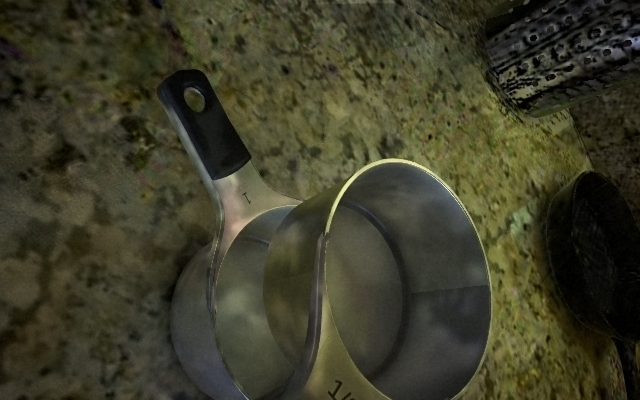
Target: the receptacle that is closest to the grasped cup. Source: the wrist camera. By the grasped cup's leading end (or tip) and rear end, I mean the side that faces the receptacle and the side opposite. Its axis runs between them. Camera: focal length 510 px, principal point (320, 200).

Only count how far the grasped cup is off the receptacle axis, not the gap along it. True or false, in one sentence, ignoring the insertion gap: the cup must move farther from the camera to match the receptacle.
True, it must move farther from the camera.

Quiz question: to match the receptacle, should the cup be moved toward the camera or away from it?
Away from it

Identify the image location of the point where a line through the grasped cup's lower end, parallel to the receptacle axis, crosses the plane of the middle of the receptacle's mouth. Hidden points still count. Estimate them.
(279, 301)

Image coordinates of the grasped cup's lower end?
(340, 289)

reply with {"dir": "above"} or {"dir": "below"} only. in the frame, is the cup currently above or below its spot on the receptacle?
{"dir": "above"}

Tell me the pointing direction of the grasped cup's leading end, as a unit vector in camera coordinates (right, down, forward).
[-0.62, 0.23, 0.75]

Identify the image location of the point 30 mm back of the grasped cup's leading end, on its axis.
(407, 279)

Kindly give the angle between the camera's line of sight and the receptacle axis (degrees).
39°

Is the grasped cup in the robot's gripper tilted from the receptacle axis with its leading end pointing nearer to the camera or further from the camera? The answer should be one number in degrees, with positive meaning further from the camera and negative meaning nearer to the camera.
1

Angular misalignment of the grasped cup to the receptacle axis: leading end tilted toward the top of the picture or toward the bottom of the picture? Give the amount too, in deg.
up, 1°

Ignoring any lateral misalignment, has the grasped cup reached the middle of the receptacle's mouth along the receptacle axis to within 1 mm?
no

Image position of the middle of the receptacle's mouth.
(308, 306)
